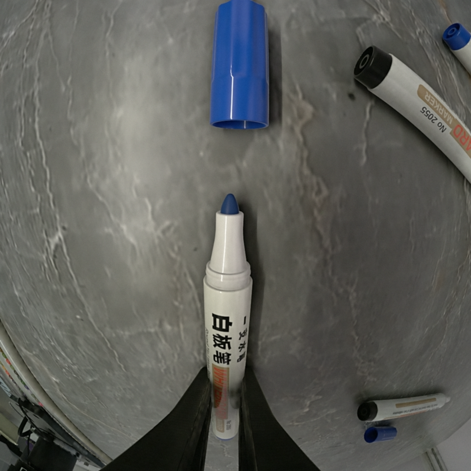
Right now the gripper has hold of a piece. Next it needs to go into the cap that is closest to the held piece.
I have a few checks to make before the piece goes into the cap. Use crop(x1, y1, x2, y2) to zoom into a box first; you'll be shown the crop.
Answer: crop(110, 80, 330, 300)
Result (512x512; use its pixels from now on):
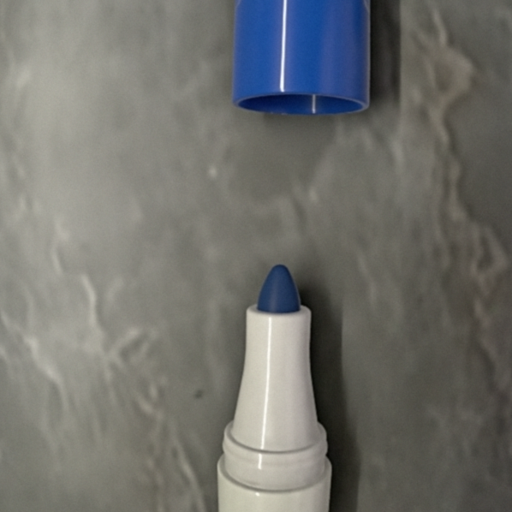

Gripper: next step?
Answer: It's lined up and straight, so guide it straight in.
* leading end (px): (280, 264)
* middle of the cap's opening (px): (300, 105)
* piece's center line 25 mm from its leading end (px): (274, 472)
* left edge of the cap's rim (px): (240, 104)
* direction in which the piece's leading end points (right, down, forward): [0.04, -0.95, -0.31]
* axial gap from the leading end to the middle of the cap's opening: 16.9 mm
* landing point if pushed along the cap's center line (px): (282, 104)
